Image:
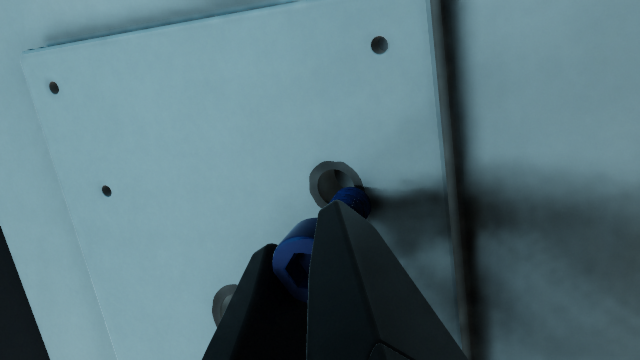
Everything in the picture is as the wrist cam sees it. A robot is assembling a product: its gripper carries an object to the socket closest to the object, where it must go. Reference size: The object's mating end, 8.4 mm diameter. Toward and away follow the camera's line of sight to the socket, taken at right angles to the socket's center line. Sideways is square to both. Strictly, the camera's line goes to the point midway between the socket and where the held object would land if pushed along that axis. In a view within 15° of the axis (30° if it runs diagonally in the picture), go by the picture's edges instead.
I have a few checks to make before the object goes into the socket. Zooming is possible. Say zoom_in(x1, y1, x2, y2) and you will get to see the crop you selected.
zoom_in(280, 150, 400, 270)
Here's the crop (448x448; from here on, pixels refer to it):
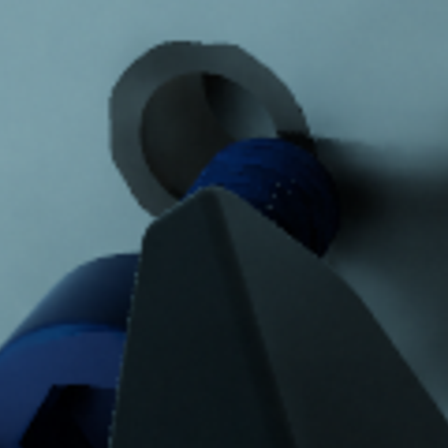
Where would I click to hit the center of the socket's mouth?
(208, 143)
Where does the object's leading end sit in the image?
(271, 201)
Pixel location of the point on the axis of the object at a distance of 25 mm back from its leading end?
(120, 409)
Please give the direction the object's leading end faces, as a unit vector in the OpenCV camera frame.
[0.33, -0.34, 0.88]
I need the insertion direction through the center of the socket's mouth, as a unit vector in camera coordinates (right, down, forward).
[0.40, -0.34, 0.85]
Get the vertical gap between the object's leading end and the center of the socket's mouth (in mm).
2.0 mm
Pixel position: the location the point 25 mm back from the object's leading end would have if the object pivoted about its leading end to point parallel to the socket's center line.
(81, 406)
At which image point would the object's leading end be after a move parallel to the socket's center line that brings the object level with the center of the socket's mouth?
(283, 188)
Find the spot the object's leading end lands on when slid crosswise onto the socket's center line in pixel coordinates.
(195, 155)
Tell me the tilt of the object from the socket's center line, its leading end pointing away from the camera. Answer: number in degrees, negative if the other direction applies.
+3.2
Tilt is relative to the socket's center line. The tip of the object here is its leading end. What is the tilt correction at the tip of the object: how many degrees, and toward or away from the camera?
3.2° toward the camera
